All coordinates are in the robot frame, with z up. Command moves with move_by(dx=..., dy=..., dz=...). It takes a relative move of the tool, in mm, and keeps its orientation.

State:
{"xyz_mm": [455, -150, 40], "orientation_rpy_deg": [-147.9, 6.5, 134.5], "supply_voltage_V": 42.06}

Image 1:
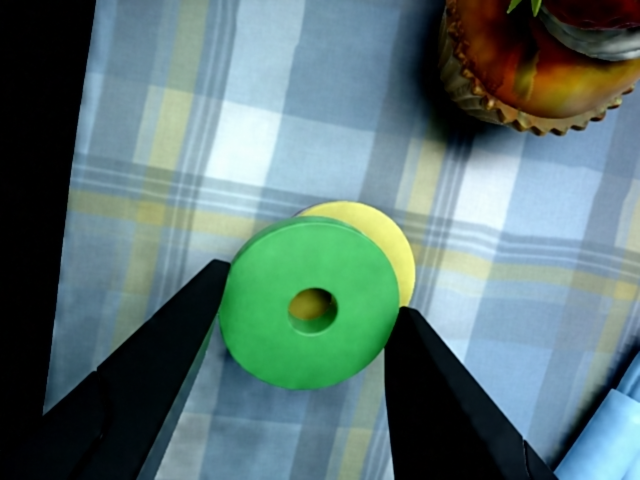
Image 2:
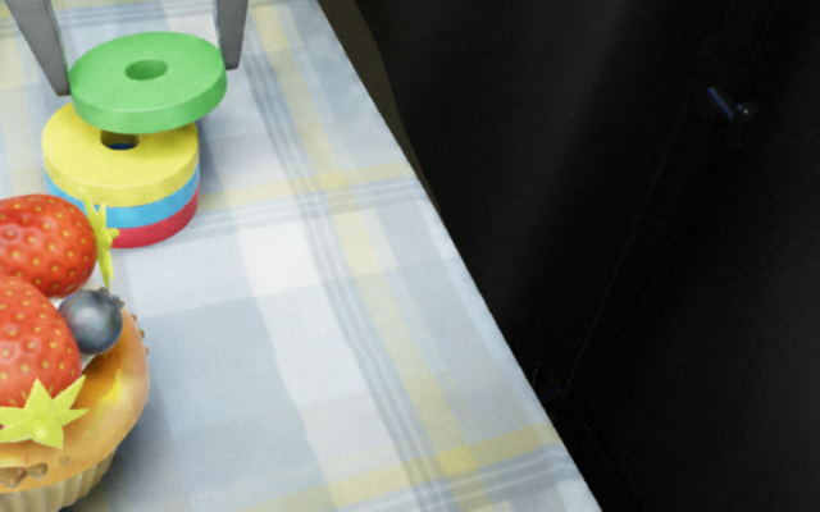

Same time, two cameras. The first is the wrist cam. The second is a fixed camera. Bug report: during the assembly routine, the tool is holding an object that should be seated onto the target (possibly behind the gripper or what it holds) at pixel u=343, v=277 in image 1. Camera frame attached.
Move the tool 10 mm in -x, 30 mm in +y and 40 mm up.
move_by(dx=-10, dy=30, dz=40)
